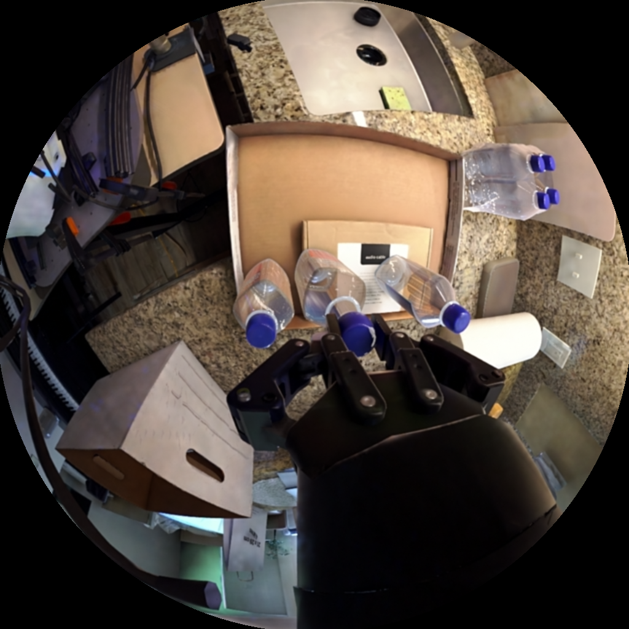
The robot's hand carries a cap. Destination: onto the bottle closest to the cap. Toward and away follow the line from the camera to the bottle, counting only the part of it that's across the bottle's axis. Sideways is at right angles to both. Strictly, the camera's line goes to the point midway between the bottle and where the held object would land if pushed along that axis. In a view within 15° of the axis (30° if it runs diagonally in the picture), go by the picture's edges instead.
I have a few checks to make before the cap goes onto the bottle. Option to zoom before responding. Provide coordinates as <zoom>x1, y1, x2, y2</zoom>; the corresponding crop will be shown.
<zoom>300, 260, 400, 360</zoom>
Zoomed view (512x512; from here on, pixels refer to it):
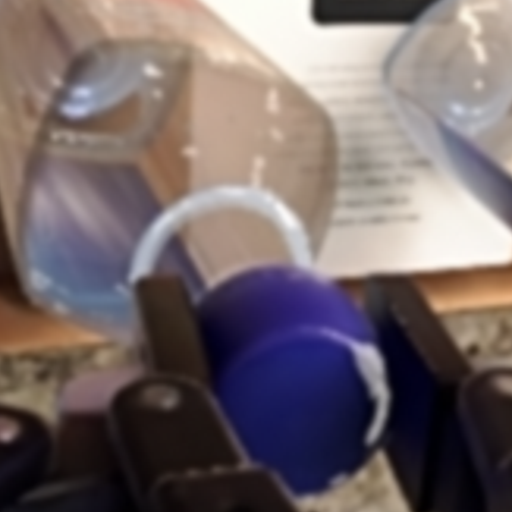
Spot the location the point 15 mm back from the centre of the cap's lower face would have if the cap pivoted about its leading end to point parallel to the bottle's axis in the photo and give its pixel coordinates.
x=301, y=403
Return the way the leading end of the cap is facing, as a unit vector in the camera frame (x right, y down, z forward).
[-0.04, -0.38, 0.93]
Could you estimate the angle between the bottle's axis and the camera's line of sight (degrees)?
34°
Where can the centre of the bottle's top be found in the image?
x=252, y=324
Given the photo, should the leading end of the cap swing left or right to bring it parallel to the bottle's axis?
Left
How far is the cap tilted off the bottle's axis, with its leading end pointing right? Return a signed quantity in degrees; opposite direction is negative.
3
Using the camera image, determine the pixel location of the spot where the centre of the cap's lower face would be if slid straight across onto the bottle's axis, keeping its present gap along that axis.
x=276, y=364
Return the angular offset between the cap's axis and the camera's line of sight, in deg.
28°
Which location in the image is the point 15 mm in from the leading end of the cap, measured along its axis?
x=290, y=397
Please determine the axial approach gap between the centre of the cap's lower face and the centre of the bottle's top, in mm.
13.0 mm
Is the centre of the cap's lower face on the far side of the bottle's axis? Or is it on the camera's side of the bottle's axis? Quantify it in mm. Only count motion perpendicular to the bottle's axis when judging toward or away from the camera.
Camera's side, 2.9 mm
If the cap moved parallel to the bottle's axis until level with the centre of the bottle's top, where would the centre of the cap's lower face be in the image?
x=245, y=311
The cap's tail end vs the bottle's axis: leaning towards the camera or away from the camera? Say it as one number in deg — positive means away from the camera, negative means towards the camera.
-8
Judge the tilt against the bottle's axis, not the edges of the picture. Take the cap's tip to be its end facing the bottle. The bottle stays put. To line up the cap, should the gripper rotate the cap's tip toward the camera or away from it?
Rotate the tip 8° toward the camera.
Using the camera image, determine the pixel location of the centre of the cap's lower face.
x=269, y=351
